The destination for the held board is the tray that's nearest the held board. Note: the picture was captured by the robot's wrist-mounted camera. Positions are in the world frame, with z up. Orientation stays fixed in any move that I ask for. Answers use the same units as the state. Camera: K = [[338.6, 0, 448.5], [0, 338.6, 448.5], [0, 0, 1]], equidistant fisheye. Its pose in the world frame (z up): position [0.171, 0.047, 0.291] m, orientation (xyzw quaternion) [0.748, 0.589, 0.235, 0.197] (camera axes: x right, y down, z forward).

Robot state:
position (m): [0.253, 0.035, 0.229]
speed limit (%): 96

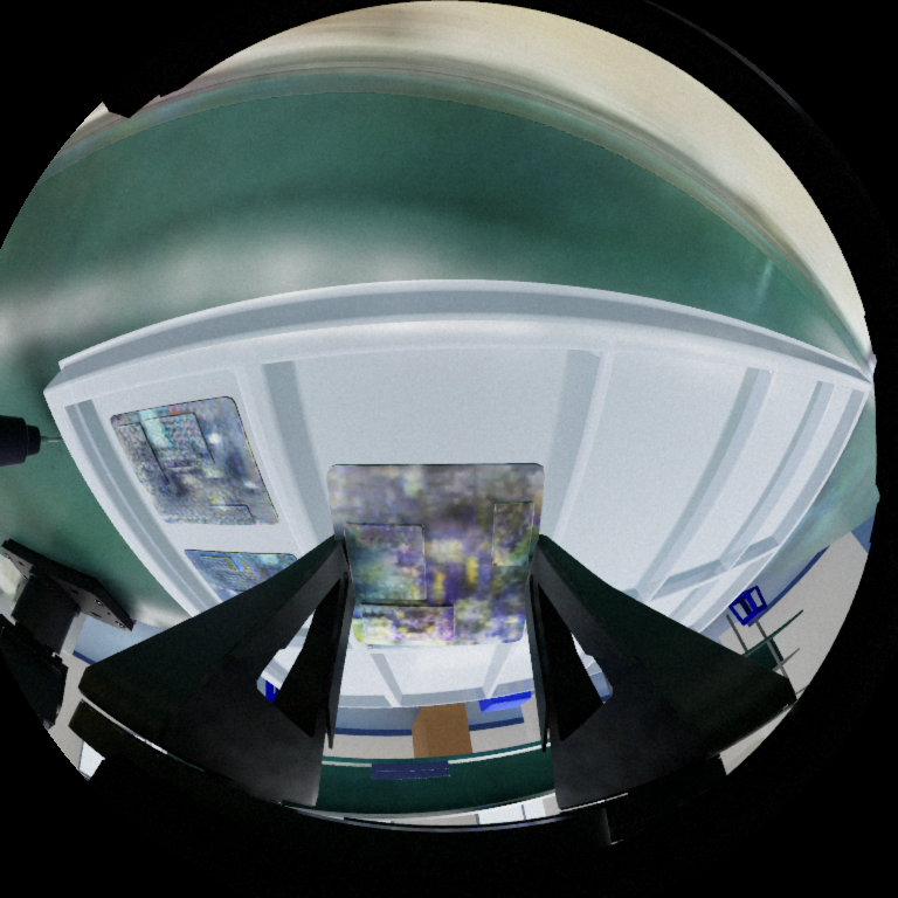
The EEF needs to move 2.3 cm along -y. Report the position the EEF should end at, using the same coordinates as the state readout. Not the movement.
[0.253, 0.012, 0.229]
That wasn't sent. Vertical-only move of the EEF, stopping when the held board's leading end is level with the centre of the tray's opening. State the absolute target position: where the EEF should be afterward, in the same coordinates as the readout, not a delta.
[0.253, 0.035, 0.208]
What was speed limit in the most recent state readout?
96%
